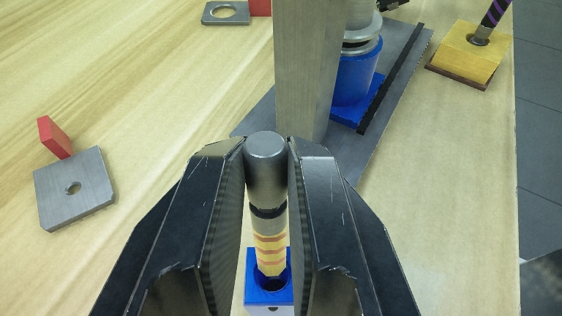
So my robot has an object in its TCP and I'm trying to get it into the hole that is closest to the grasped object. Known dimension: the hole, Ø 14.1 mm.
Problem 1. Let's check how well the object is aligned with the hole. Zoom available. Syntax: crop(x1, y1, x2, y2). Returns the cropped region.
crop(200, 180, 320, 300)
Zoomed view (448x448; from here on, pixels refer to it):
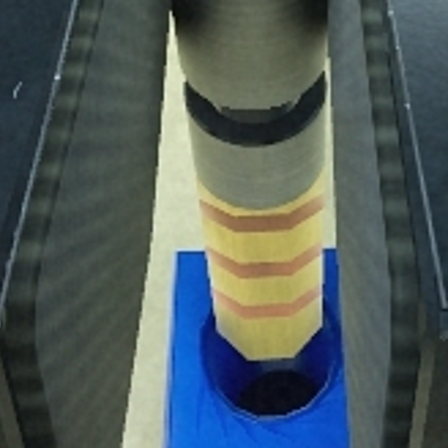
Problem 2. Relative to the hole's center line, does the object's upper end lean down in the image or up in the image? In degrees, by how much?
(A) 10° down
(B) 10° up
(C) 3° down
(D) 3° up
B
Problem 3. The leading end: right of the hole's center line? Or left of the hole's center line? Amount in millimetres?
Left, 0.1 mm
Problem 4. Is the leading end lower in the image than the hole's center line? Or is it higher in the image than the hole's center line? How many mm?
Higher, 3.1 mm
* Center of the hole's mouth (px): [271, 347]
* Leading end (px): [269, 308]
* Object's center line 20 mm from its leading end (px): [263, 215]
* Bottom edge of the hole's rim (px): [269, 420]
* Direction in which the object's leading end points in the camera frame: [0.01, 0.71, 0.70]
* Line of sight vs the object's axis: 25°
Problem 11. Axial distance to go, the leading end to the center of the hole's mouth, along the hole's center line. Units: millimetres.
Hard to tell when looking along the axis: about 0 to 7 mm. A look from the side would settle it.
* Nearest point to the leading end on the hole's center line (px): [269, 337]
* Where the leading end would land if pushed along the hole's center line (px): [270, 318]
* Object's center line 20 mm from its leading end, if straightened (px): [261, 251]
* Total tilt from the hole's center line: 10°
